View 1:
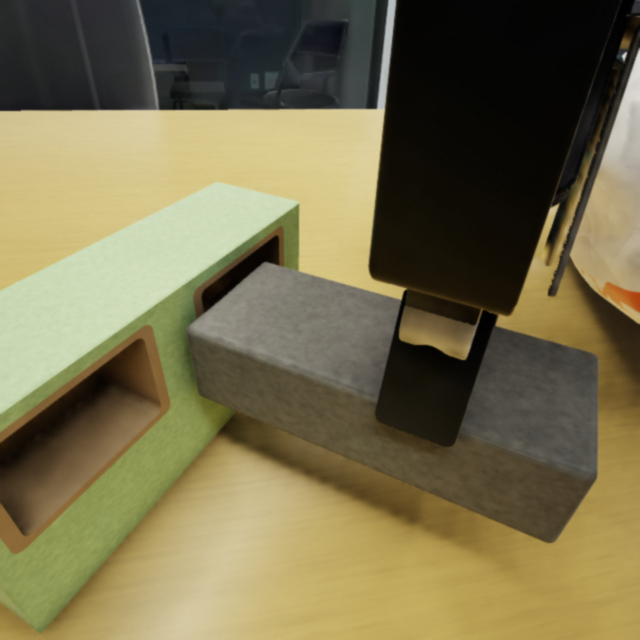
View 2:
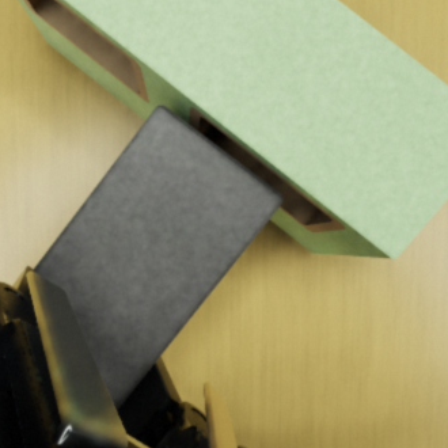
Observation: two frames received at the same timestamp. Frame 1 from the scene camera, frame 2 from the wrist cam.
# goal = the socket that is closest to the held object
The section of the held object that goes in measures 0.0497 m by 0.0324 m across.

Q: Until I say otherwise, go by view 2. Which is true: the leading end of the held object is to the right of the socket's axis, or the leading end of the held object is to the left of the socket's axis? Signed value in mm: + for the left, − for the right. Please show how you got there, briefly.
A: Leading end at [219, 158], socket at [258, 176]
Gap along the axis ≈ 2.5 mm
Pushed straight in, it lands at [223, 152]
Its miss has a component of 41.4 px to the left
Scale that way ≈ 2.98 px/mm
Offset = 41.4 / 2.98 = 13.9 mm
Final answer: +13.9

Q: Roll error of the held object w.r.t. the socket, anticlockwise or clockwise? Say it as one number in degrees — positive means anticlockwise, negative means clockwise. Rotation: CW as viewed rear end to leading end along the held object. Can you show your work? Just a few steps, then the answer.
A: Across its leading end, its midline runs from [162, 115] to [276, 202]
Matched to the socket, that would run from [162, 115] to [276, 202]
So it's rolled about 0°
Final answer: 0

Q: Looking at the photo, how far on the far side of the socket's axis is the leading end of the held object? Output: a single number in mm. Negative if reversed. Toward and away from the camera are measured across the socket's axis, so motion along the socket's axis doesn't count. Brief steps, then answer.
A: View 2: leading end at [219, 158], socket at [258, 176]
View 1: leading end at [231, 324], socket at [246, 295]
Let g be the gap along the axis, d the offset away from view 2's camera, and s the offset to the right in view 2
s ≈ -13.9 mm
In view 2 it looks 3.2 mm out along the axis: 0.98 g + 0.21 d + 0.01 s = 3.2
In view 1 it looks 12.2 mm across the axis (down is positive): 0.77 d - 0.64 s = 12.2
Solving: g = 2.5 mm, d = 4.3 mm
Final answer: +4.3

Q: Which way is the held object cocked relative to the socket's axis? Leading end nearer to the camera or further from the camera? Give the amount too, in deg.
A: further, 1°

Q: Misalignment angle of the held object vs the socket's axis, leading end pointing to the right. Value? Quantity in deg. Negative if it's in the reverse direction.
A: -1

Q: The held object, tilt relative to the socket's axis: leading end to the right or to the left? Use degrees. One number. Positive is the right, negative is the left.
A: -1
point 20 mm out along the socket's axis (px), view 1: [290, 310]
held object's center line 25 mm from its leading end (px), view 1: [289, 344]
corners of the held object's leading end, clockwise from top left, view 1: [182, 326], [263, 259], [267, 323], [196, 396]
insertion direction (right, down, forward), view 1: [-0.89, -0.30, 0.35]
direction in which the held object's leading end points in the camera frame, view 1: [-0.90, -0.28, 0.34]
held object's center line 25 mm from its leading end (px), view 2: [174, 217]
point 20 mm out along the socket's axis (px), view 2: [219, 223]
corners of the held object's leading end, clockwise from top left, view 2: [160, 99], [287, 196], [267, 206], [163, 127]
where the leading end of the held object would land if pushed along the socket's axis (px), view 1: [226, 322]

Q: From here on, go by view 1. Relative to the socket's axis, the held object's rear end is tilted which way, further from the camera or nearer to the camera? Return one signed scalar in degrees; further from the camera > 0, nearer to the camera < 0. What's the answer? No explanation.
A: 0
